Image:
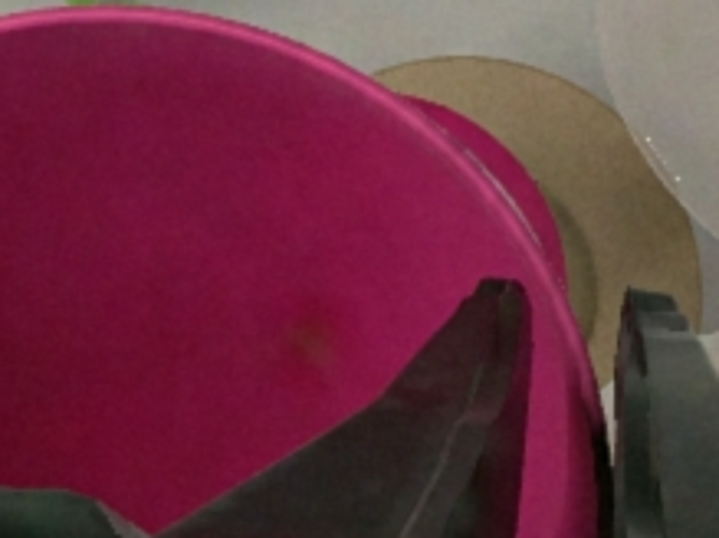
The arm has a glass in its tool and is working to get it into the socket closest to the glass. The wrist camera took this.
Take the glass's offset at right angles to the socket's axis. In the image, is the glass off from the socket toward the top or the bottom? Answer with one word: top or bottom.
top
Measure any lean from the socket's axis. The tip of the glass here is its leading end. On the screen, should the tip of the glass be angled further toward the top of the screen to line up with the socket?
No
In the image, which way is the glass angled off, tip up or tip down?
Tip up
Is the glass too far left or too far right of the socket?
left
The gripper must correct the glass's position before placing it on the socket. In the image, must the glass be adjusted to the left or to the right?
To the right
